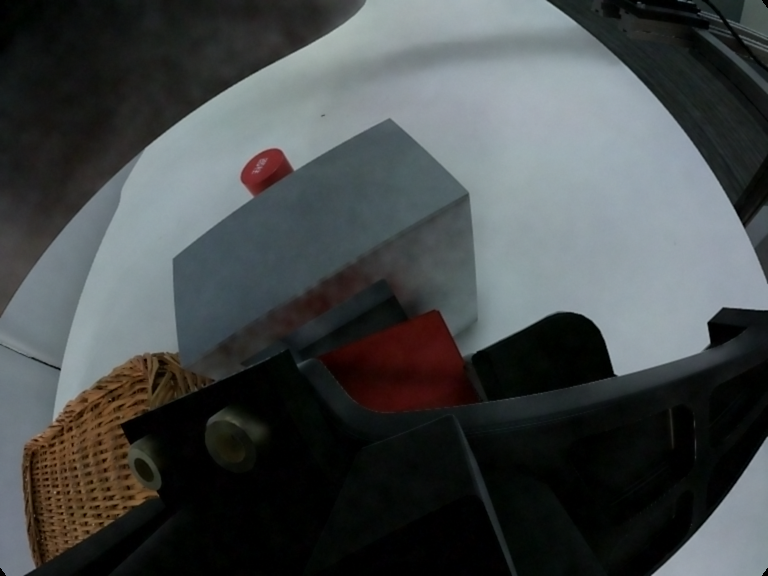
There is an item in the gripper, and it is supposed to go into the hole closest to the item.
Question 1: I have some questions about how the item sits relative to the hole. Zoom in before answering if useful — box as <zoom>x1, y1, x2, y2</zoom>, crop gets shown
<zoom>140, 180, 480, 520</zoom>
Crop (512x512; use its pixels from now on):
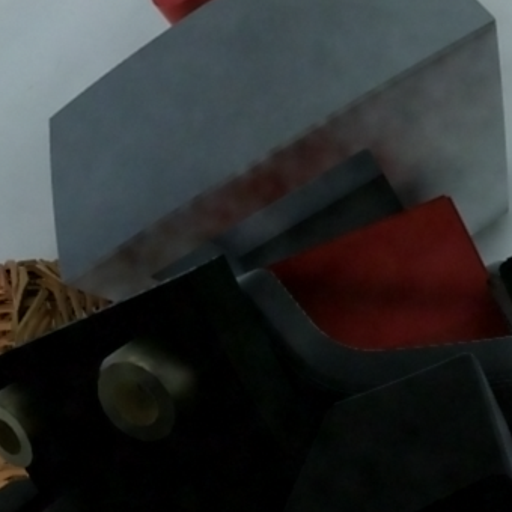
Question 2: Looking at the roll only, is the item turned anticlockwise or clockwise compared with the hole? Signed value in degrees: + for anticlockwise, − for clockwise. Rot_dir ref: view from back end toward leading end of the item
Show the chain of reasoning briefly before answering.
Across its leading end, its midline runs from [268, 303] to [448, 231]
Matched to the hole, that would run from [273, 305] to [448, 226]
So it's rolled about 7° clockwise
=> -7
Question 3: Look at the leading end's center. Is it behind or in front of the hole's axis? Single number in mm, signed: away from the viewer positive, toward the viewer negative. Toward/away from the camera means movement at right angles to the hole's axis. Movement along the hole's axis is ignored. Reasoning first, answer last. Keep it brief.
Leading end at [358, 268], hole at [302, 253]
Gap along the axis ≈ 4.0 mm
Pushed straight in, it lands at [351, 255]
Its miss has a component of 22.6 px away from the viewer
Scale that way ≈ 1.63 px/mm
Offset = 22.6 / 1.63 = 13.9 mm
=> 13.9
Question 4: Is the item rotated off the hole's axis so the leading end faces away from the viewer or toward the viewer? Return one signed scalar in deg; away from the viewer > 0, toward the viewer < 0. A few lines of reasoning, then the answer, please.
Leading end at [358, 268]
20 mm back along its center line: [386, 341]
If it were straight, that would be at [393, 337]
The difference has a component of 0.5 px away from the viewer
At about 0.81 px/mm, that's 0.5 / 0.81 = 0.6 mm
Its back end leans asin(0.6 / 20) = 2° that way, so its leading end points toward the viewer
=> -2
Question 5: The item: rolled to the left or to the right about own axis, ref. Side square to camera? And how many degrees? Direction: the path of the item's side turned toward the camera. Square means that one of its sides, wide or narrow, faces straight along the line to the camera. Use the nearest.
left, 3 degrees
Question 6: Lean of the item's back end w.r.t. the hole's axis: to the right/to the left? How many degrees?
left, 5 degrees
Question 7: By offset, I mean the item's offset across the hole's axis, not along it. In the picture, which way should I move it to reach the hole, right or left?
left
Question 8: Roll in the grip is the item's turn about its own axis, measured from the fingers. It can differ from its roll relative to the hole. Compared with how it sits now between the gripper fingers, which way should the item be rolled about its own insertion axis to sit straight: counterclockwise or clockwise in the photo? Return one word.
counterclockwise
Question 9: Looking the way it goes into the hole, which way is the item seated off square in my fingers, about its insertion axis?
Clockwise
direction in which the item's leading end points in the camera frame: [-0.35, -0.80, 0.49]
